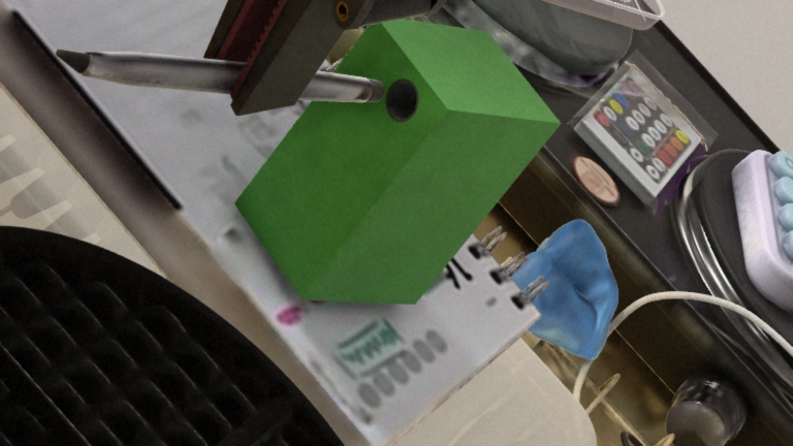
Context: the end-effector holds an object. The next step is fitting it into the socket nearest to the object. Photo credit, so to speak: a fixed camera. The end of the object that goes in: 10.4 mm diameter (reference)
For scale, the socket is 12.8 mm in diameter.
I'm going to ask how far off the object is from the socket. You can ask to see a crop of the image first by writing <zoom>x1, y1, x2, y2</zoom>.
<zoom>310, 50, 450, 190</zoom>
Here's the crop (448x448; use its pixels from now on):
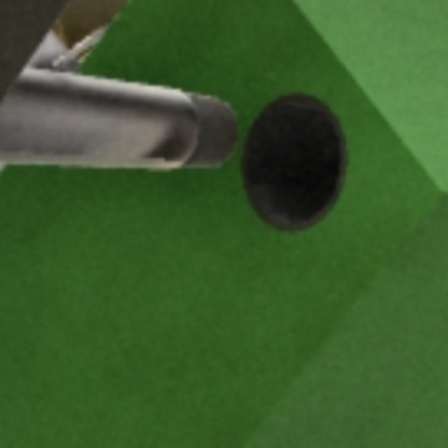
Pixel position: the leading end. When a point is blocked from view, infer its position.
(216, 133)
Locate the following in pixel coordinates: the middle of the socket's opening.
(294, 162)
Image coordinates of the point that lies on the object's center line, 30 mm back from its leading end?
(25, 115)
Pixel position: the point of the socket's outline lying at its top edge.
(301, 101)
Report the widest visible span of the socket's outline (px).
121 px
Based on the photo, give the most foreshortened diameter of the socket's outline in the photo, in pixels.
92 px
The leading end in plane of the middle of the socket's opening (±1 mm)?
No
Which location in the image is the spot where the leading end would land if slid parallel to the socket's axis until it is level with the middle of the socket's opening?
(264, 139)
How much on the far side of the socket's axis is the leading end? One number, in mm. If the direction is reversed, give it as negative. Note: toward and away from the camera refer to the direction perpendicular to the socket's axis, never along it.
4.5
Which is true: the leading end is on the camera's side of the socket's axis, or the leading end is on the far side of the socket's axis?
Far side
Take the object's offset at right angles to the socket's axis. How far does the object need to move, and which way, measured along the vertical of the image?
2.1 mm toward the bottom
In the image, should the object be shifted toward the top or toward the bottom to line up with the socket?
Toward the bottom
